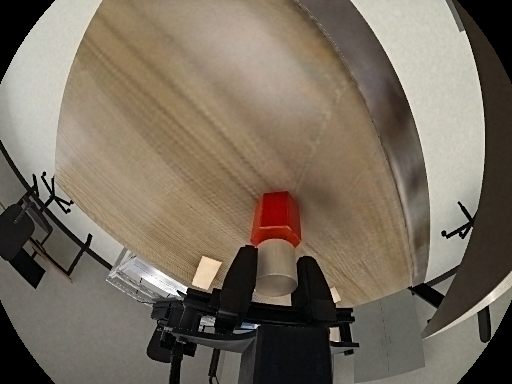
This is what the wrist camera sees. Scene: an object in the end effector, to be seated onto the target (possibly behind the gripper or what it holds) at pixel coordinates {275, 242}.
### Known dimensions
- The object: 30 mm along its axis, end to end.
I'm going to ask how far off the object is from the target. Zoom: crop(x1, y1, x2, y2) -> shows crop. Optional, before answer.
crop(220, 160, 360, 300)
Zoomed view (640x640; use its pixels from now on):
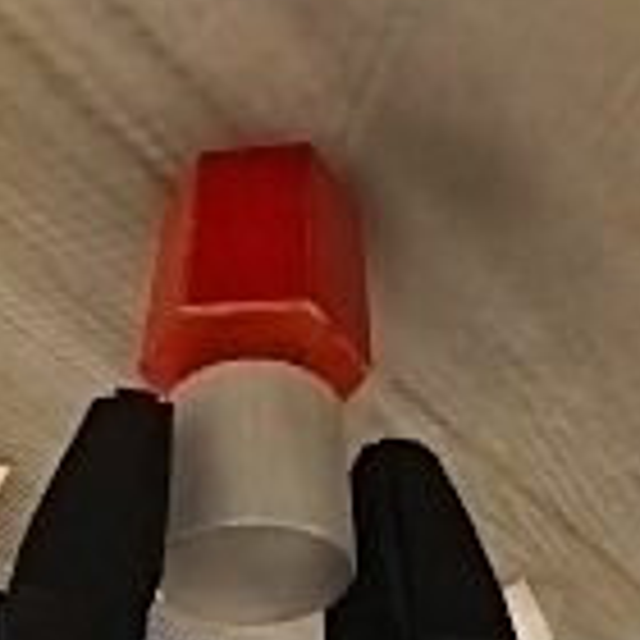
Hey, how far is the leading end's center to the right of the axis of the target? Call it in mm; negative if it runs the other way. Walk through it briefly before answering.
Leading end at [252, 421], target at [252, 377]
Gap along the axis ≈ 11.9 mm
Pushed straight on, it lands at [256, 363]
Its miss has a component of 3.1 px right
Scale that way ≈ 5.83 px/mm
Offset = 3.1 / 5.83 = 0.5 mm
Answer: 0.5
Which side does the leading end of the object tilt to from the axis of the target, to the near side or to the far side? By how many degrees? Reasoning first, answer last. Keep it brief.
Leading end at [252, 421]
30 mm back along its center line: [250, 580]
If it were straight, that would be at [240, 592]
The difference has a component of 10.8 px to the near side
At about 2.66 px/mm, that's 10.8 / 2.66 = 4.1 mm
Its rear end leans asin(4.1 / 30) = 8° that way, so its leading end points to the far side
Answer: Far side, 8 deg
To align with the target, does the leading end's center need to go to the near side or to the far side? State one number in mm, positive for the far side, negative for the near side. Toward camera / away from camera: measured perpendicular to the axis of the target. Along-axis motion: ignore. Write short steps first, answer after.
Leading end at [252, 421], target at [252, 377]
Gap along the axis ≈ 11.9 mm
Pushed straight on, it lands at [256, 363]
Its miss has a component of 14.3 px to the near side
Scale that way ≈ 3.46 px/mm
Offset = 14.3 / 3.46 = 4.1 mm
Answer: 4.1
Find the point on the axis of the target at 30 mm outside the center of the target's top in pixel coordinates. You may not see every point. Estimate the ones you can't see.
[241, 531]
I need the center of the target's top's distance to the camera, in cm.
15.3 cm
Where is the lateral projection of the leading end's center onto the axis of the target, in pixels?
[248, 434]
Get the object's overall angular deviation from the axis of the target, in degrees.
8 deg
